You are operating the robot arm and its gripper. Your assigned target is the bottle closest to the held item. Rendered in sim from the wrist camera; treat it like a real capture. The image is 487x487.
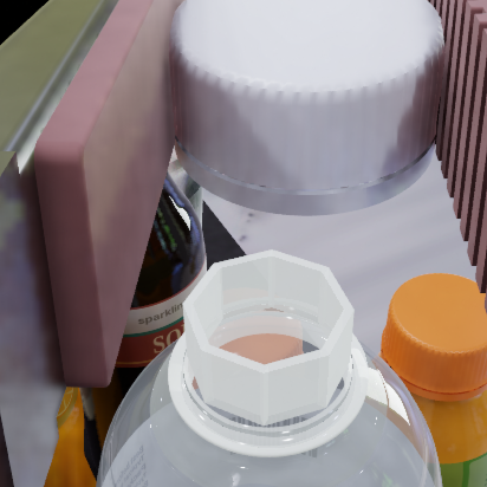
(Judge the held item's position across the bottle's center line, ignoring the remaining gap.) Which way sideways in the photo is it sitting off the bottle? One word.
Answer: right

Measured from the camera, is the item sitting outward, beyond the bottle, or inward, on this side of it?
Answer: Inward
